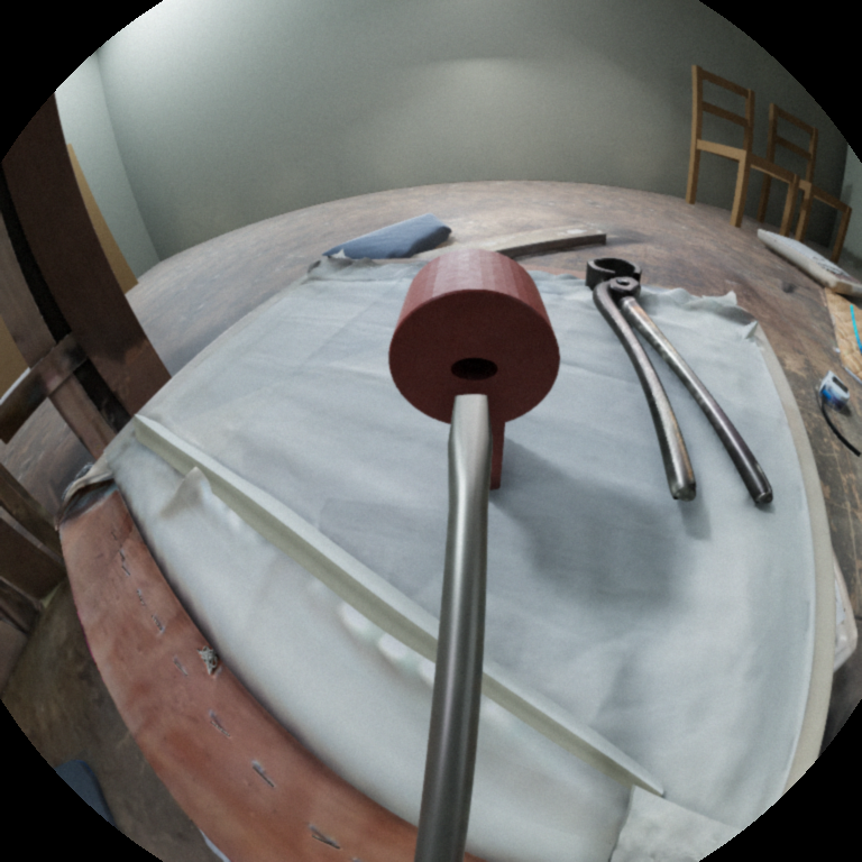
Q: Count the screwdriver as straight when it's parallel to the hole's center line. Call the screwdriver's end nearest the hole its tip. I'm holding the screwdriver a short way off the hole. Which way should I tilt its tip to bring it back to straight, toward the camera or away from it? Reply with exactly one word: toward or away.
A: away

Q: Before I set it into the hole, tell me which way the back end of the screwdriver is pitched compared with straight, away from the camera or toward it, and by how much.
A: Away from the camera by 2°

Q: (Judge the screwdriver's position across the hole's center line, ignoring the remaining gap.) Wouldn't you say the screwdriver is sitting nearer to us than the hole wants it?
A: Yes

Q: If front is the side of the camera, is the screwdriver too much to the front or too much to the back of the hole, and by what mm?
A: Too much to the front, 5.7 mm.

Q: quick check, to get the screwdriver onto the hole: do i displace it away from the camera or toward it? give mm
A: away from the camera, 5.7 mm

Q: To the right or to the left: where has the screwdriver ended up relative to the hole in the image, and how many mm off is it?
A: To the left, 0.8 mm

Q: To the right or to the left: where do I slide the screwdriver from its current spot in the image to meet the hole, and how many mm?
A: To the right, 0.8 mm
